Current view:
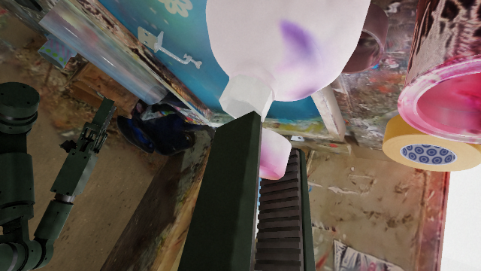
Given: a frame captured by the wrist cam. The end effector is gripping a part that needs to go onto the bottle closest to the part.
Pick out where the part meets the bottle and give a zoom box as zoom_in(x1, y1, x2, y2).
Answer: zoom_in(180, 50, 340, 210)
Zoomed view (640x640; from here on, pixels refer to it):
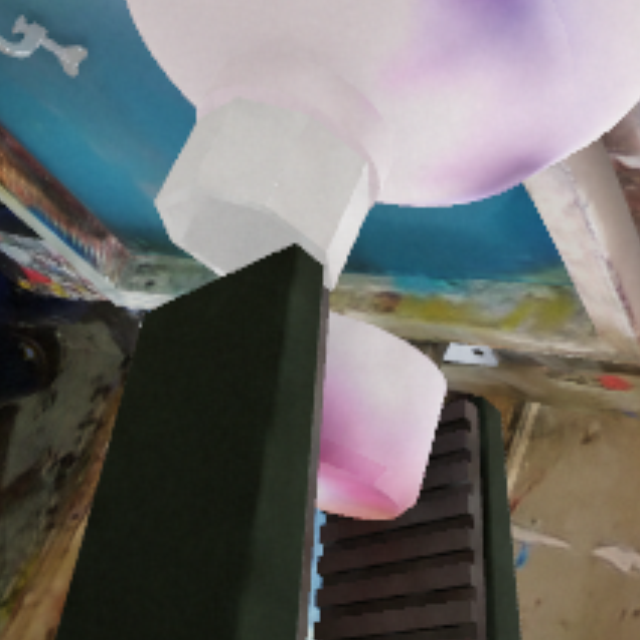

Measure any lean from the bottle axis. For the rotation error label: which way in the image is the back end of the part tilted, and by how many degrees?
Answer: Right, 5°

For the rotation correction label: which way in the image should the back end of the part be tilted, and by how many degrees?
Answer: Left, 5°

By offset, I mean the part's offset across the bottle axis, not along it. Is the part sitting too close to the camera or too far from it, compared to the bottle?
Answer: Too far

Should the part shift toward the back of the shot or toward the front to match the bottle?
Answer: Toward the front

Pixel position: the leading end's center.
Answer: (339, 360)

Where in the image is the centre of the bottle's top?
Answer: (243, 246)

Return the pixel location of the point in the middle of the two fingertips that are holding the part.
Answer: (329, 387)

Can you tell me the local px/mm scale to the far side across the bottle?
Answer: 3.7

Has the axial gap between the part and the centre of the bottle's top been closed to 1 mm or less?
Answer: No

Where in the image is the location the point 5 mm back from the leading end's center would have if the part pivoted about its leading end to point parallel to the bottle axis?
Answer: (324, 396)

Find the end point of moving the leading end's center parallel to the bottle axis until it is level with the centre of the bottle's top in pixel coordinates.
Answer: (351, 331)
